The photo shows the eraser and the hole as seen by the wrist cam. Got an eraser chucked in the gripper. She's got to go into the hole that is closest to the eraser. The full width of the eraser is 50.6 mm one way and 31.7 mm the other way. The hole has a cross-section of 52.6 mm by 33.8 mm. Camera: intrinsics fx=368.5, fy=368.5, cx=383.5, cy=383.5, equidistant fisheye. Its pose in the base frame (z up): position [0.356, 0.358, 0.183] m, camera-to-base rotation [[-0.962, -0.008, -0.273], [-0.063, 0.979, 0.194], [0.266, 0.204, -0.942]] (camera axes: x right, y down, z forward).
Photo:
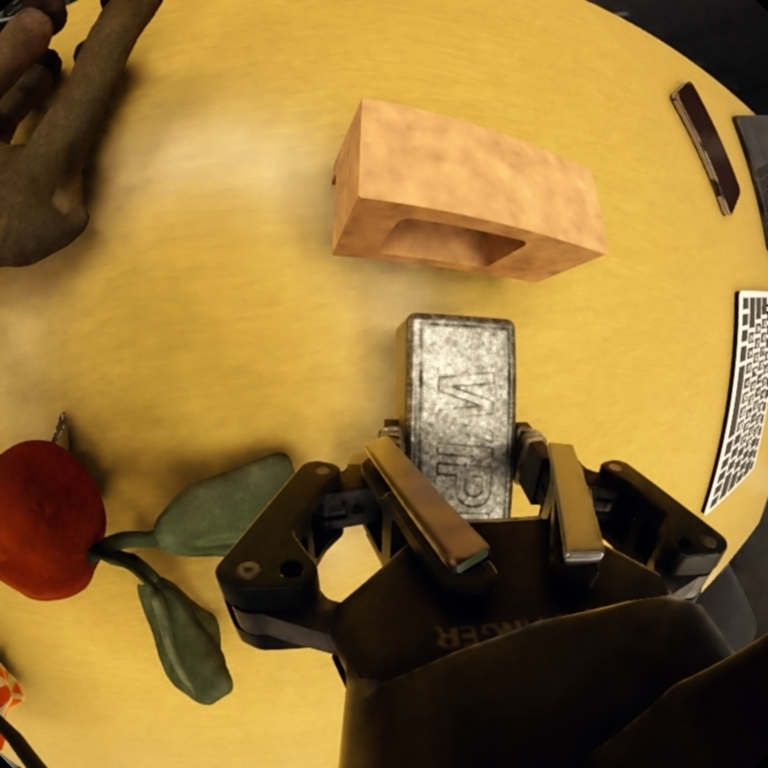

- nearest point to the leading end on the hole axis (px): [453, 303]
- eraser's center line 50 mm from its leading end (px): [453, 429]
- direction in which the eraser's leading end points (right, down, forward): [0.01, -1.00, 0.04]
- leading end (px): [453, 320]
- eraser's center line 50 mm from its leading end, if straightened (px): [454, 429]
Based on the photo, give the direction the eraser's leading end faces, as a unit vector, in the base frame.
[-0.01, -0.97, -0.24]
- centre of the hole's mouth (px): [451, 245]
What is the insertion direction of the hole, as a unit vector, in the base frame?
[0.00, -0.97, -0.24]
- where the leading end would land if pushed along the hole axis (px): [451, 272]
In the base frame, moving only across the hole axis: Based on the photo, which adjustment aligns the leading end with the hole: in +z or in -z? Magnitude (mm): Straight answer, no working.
+z, 28.4 mm
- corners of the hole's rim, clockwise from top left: [401, 216], [530, 242], [485, 268], [374, 252]
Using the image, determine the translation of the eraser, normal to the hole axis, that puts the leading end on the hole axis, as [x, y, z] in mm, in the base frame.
[14.7, -6.9, 28.4]
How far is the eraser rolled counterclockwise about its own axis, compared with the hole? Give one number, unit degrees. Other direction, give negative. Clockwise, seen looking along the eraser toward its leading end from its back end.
8.0
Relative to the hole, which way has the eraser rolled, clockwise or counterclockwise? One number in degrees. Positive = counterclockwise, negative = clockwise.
8.0
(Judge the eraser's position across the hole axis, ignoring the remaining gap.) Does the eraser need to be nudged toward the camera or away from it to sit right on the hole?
Toward it
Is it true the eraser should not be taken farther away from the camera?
Yes
